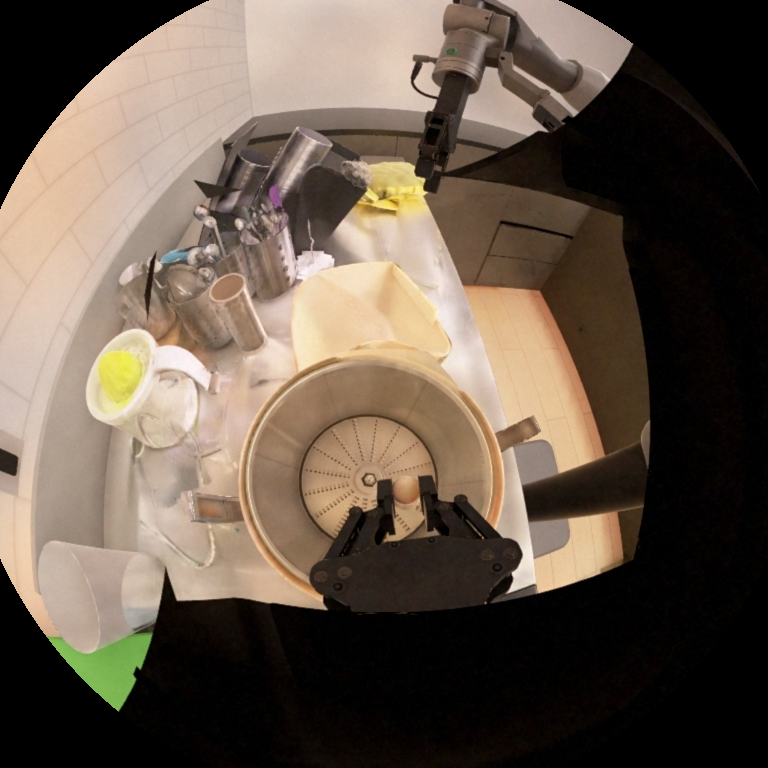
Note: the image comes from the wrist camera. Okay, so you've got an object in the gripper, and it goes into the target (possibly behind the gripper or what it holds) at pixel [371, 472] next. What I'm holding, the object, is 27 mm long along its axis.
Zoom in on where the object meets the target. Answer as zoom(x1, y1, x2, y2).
zoom(240, 240, 710, 710)
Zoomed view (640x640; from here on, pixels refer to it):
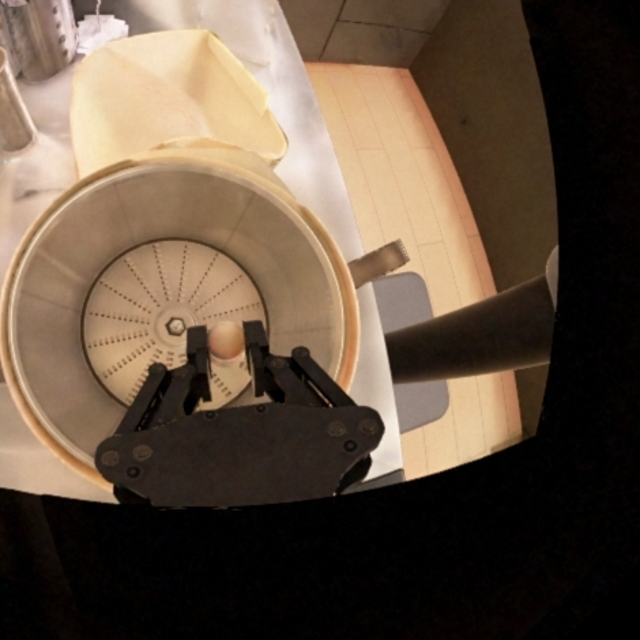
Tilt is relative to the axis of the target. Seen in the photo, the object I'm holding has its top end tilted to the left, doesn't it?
Yes
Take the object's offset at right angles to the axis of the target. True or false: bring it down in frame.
False
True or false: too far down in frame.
True
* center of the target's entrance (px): [178, 315]
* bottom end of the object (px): [224, 347]
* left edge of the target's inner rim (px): [11, 305]
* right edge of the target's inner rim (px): [340, 312]
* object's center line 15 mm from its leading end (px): [225, 343]
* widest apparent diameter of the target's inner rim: 330 px
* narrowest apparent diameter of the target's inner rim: 319 px
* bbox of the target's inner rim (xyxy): [10, 165, 340, 485]
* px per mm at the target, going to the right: 2.0
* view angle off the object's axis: 7 deg
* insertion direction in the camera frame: [-0.08, 0.44, 0.89]
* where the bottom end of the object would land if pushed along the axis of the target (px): [223, 347]
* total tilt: 7 deg
